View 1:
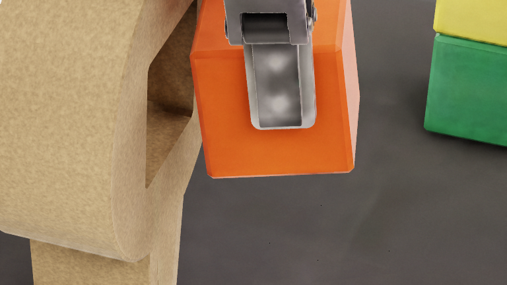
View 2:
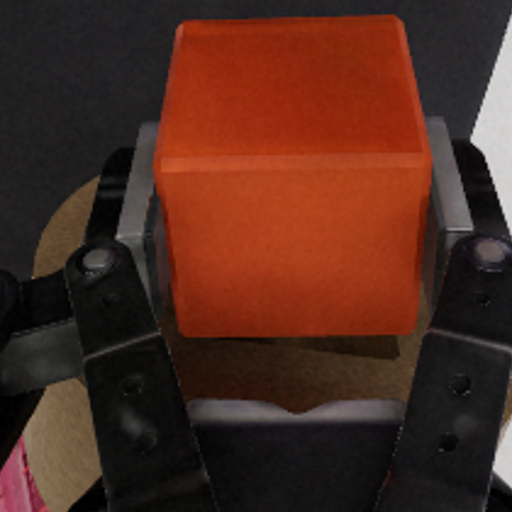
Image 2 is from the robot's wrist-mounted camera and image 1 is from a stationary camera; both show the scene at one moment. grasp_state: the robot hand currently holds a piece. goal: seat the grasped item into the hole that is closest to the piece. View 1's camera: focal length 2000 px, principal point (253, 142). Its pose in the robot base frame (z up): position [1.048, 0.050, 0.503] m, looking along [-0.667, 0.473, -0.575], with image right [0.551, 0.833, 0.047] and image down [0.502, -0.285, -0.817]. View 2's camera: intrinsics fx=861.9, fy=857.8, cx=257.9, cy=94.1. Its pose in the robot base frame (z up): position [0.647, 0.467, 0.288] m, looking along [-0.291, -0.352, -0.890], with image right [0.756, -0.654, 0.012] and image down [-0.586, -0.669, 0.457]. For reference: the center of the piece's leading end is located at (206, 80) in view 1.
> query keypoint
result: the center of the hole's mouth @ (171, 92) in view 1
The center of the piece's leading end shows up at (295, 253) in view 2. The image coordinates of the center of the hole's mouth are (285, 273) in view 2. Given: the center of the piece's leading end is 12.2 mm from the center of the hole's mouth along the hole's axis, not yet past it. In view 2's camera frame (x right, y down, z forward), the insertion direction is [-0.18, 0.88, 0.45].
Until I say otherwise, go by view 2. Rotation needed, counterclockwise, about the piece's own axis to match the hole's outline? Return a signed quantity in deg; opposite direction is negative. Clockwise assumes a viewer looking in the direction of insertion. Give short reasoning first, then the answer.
Across its leading end, its midline runs from (189, 254) to (401, 251)
Matched to the hole, that would run from (189, 256) to (401, 249)
So it's rolled about 1° clockwise
So: 1

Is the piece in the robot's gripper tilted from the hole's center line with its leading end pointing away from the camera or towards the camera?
Away

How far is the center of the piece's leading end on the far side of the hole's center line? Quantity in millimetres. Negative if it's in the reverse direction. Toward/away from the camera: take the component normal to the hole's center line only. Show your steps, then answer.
View 2: leading end at (295, 253), hole at (285, 273)
View 1: leading end at (206, 80), hole at (171, 92)
Let g be the gap along the axis, d the offset away from view 2's camera, and s the offset to the right in view 2
s ≈ 1.0 mm
In view 2 it looks 5.1 mm out along the axis: 0.79 g + 0.61 d = 5.1
In view 1 it looks -6.3 mm across the axis (down is positive): 0.91 d + 0.41 s = -6.3
Solving: g = 12.1 mm, d = -7.4 mm
So: -7.4

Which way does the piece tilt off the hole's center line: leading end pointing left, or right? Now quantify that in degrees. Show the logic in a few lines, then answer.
Leading end at (295, 253)
30 mm back along its center line: (292, 155)
If it were straight, that would be at (322, 143)
The difference has a component of 25.6 px left
At about 4.69 px/mm, that's 25.6 / 4.69 = 5.5 mm
Its rear end leans asin(5.5 / 30) = 11° that way, so its leading end points right
So: 11 degrees right

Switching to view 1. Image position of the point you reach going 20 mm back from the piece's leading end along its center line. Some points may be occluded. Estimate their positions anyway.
(264, 77)

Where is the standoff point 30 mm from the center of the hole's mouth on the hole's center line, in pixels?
(254, 110)

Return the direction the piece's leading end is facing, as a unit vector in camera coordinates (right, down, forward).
[-0.99, 0.05, 0.13]

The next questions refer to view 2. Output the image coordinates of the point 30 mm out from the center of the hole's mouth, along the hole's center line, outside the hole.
(310, 172)

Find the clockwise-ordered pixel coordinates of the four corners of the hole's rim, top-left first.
(189, 201), (372, 226), (401, 361), (175, 333)

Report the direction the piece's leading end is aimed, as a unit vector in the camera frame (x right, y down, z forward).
[0.04, 0.80, 0.60]

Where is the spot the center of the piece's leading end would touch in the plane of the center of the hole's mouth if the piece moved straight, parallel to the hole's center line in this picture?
(285, 293)

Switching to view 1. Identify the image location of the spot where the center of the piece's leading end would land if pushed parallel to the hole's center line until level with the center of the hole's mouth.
(172, 73)
